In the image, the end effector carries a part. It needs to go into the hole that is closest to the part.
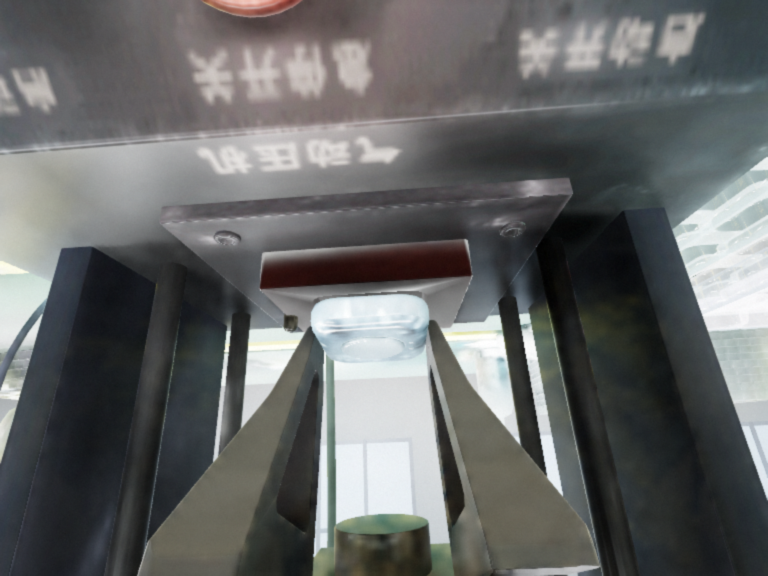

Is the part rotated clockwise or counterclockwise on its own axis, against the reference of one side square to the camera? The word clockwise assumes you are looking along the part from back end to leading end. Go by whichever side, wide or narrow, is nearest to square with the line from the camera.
counterclockwise
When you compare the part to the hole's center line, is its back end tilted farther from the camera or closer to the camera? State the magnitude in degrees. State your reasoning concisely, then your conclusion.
If it were straight, the part would be seen about 74° from end-on
It's seen about 67° from end-on
Its back end leans 74 - 67 = 7° closer to the camera, so its leading end points farther from the camera
Final answer: 7° closer
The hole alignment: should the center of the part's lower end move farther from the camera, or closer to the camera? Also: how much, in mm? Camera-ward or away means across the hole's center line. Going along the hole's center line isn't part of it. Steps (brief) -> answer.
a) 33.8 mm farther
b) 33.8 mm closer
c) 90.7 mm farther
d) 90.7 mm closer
Leading end at (372, 320), hole at (373, 312)
Gap along the axis ≈ 13.5 mm
Pushed straight in, it lands at (371, 286)
Its miss has a component of 26.0 px closer to the camera
Scale that way ≈ 0.77 px/mm
Offset = 26.0 / 0.77 = 33.8 mm
Final answer: a
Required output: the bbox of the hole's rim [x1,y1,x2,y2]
[308, 289, 427, 329]
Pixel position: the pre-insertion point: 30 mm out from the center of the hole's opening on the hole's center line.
(375, 378)
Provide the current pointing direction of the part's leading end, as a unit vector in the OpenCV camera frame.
[-0.04, -0.89, 0.46]
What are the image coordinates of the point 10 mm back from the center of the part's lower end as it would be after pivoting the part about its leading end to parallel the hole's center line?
(373, 347)
